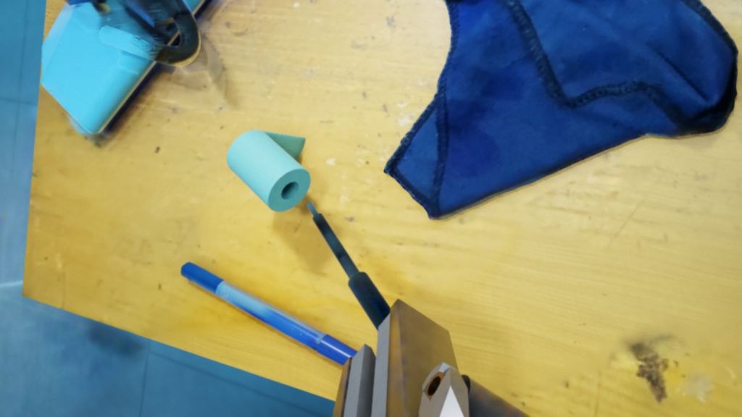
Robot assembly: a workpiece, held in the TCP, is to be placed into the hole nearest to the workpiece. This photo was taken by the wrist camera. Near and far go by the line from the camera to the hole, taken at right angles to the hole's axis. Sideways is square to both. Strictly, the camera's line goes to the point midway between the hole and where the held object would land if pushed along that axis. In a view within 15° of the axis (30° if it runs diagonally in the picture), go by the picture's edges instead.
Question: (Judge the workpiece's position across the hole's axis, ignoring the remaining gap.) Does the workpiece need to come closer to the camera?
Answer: No.
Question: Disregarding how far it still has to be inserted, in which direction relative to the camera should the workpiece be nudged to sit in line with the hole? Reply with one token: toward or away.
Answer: away
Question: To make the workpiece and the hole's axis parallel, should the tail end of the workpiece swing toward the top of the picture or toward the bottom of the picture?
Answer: up
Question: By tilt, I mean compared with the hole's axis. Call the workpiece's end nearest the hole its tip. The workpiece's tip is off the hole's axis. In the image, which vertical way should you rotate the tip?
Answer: Down
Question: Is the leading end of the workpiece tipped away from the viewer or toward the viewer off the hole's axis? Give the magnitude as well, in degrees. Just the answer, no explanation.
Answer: 11° away
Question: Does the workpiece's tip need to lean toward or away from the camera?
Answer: It needs to lean toward the camera.
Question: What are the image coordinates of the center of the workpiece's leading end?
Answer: (309, 204)
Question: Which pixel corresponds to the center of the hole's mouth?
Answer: (289, 190)
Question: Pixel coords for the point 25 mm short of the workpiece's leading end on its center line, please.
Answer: (334, 241)
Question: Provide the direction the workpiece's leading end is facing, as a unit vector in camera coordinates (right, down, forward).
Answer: [-0.47, -0.61, 0.64]
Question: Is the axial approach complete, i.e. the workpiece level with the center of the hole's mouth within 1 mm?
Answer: no
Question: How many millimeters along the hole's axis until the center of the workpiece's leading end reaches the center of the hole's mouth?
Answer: 13 mm
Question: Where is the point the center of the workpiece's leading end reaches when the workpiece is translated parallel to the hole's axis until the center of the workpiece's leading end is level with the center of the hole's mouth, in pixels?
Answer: (291, 187)
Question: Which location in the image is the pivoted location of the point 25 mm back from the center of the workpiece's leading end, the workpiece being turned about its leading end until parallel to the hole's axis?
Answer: (346, 239)
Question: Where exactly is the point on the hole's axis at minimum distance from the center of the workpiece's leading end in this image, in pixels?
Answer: (308, 207)
